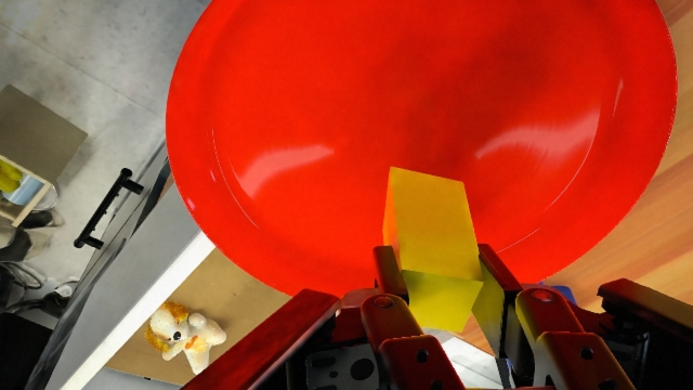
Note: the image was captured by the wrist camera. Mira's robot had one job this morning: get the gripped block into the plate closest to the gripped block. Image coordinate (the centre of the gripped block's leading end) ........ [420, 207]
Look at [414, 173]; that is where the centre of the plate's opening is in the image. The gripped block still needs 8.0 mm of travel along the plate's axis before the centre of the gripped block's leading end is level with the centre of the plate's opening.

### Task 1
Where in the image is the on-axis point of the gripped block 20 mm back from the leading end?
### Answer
[427, 252]
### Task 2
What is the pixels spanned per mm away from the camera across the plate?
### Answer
2.1
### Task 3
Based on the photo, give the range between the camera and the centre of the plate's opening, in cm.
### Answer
18.7 cm
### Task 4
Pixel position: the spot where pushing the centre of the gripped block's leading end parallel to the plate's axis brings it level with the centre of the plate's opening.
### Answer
[418, 193]
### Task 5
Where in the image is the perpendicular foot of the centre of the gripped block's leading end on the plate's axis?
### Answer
[416, 187]
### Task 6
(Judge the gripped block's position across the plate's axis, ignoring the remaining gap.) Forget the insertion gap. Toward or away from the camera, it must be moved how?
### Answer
Toward the camera
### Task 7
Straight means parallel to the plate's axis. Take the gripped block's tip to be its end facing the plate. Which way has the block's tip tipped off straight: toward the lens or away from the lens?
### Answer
Toward the lens, by 11°.
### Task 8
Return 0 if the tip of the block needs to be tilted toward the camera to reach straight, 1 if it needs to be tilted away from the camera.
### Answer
1
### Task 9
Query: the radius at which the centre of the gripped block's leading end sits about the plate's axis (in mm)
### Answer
10.0
